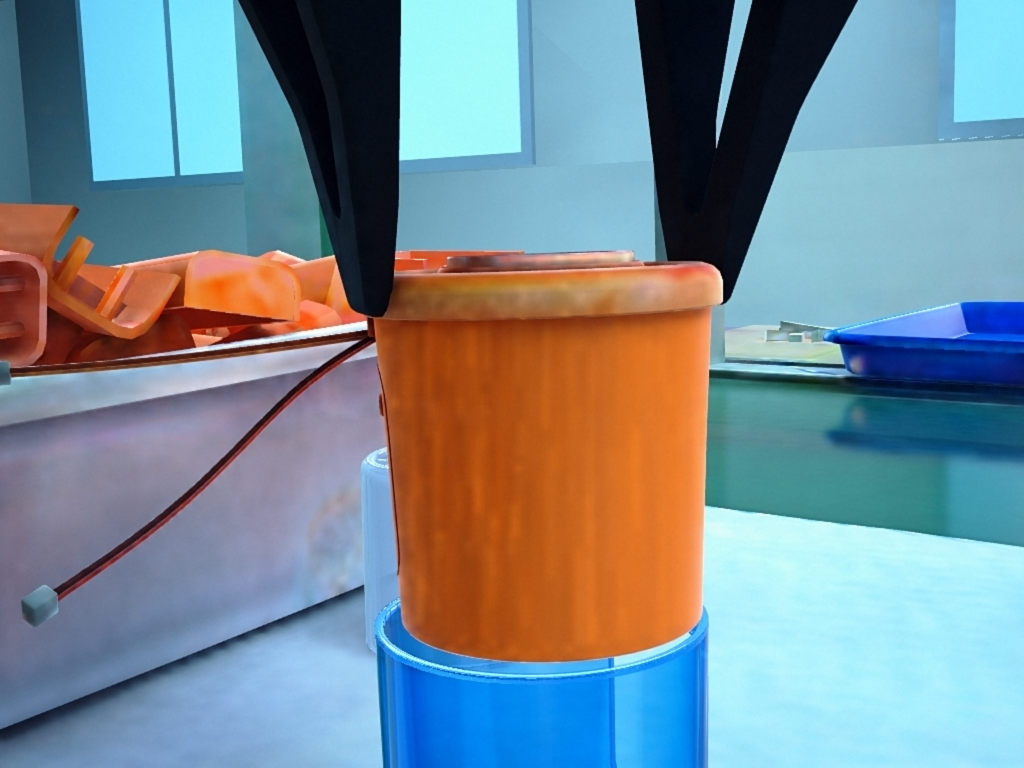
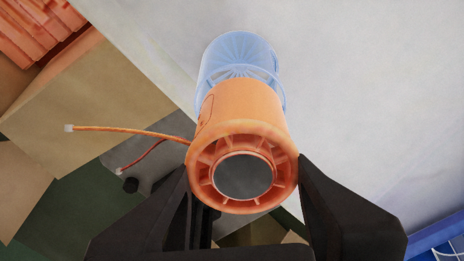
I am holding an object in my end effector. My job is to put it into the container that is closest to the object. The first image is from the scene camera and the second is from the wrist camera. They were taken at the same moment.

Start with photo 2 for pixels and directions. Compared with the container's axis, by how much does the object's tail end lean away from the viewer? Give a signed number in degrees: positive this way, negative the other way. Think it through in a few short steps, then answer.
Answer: Leading end at (241, 113)
50 mm back along its center line: (242, 166)
If it were straight, that would be at (242, 168)
The difference has a component of 1.8 px toward the viewer
At about 1.52 px/mm, that's 1.8 / 1.52 = 1.2 mm
Its tail end leans asin(1.2 / 50) = 1° that way, so its leading end points away from the viewer
Answer: -1
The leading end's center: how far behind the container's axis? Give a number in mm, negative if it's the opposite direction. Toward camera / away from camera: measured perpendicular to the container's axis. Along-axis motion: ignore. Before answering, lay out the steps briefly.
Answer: Photo 2: leading end at (241, 113), container at (240, 106)
Photo 1: leading end at (551, 613), container at (540, 615)
Let g be the gap along the axis, d the offset away from photo 2's camera, and s the offset to the right in photo 2
s ≈ 0.6 mm
In photo 2 it looks 4.5 mm out along the axis: 0.53 g + 0.85 d = 4.5
In photo 1 it looks 0.4 mm out along the axis: 0.95 g - 0.31 d + 0.09 s = 0.4
Solving: g = 1.7 mm, d = 4.2 mm
Answer: 4.2
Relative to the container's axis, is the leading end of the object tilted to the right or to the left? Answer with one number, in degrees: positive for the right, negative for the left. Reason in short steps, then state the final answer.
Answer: Leading end at (241, 113)
50 mm back along its center line: (242, 166)
If it were straight, that would be at (242, 168)
The difference has a component of 0.3 px to the right
At about 2.0 px/mm, that's 0.3 / 2.0 = 0.2 mm
Its tail end leans asin(0.2 / 50) = 0° that way
Answer: 0
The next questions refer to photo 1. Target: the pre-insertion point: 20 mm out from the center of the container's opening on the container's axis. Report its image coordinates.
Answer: (537, 499)
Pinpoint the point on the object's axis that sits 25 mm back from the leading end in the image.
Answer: (546, 464)
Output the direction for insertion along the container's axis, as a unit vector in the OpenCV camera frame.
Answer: [0.03, 0.99, 0.14]
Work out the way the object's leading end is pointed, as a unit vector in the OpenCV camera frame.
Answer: [0.03, 0.99, 0.11]
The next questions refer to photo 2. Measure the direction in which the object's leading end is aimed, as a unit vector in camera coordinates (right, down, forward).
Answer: [0.01, -0.56, 0.83]
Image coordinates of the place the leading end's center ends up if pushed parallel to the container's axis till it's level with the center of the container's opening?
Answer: (241, 112)
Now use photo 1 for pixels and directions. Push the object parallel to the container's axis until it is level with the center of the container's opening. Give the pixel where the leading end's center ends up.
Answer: (551, 622)
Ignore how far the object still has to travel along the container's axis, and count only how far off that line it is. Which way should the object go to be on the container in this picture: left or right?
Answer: left
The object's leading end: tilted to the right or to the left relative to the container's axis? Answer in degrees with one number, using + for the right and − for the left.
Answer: 0
